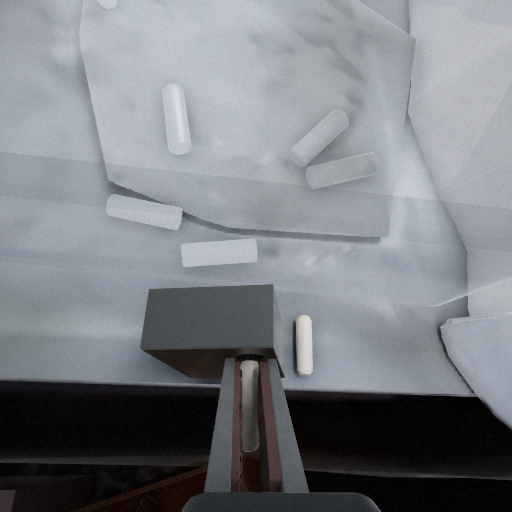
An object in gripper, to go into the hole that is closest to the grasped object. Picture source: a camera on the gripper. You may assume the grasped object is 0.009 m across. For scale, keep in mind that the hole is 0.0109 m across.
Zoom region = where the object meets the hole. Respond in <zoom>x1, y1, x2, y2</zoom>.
<zoom>190, 340, 310, 460</zoom>
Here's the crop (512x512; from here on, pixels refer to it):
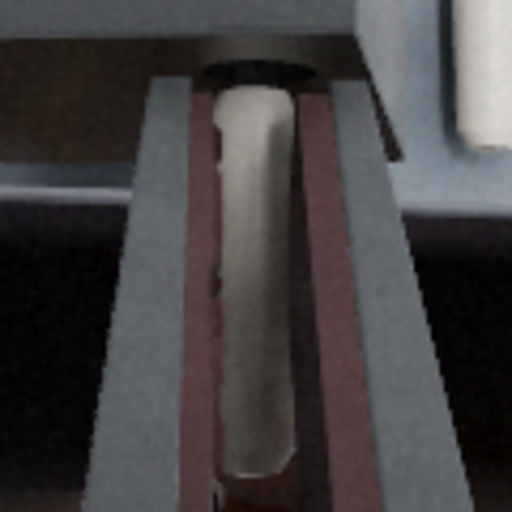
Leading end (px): (253, 89)
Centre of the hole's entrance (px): (258, 72)
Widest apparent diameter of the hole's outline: 116 px
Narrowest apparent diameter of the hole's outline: 25 px
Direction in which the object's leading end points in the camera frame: [0.01, -0.89, 0.46]
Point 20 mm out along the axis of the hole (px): (254, 298)
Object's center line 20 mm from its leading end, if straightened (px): (248, 315)
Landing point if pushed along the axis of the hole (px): (254, 76)
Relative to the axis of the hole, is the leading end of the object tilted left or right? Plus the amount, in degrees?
0°
